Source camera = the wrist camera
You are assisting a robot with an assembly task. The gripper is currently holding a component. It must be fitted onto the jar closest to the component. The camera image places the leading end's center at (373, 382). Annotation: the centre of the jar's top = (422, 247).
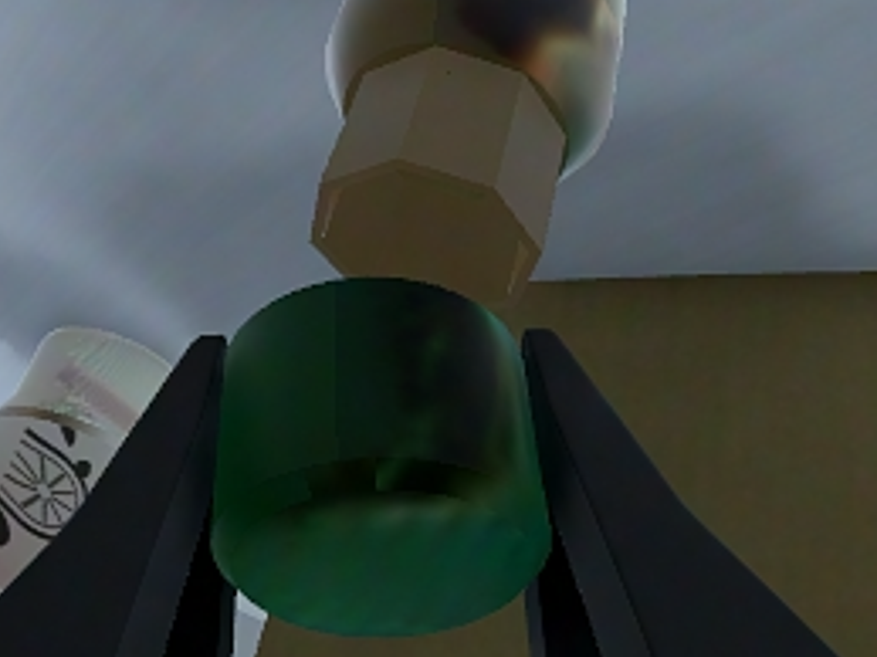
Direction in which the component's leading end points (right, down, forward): [-0.02, -0.80, 0.60]
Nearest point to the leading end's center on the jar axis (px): (387, 365)
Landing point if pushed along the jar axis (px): (408, 267)
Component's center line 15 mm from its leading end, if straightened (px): (336, 508)
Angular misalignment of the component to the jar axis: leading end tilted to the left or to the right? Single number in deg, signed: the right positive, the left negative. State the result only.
-14
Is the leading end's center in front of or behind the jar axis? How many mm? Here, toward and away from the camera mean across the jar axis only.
4.1 mm behind
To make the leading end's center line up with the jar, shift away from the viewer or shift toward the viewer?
Toward
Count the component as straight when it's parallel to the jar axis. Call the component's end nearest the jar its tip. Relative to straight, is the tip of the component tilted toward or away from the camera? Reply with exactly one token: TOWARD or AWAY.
AWAY
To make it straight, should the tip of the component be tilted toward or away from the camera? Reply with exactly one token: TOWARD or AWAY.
TOWARD
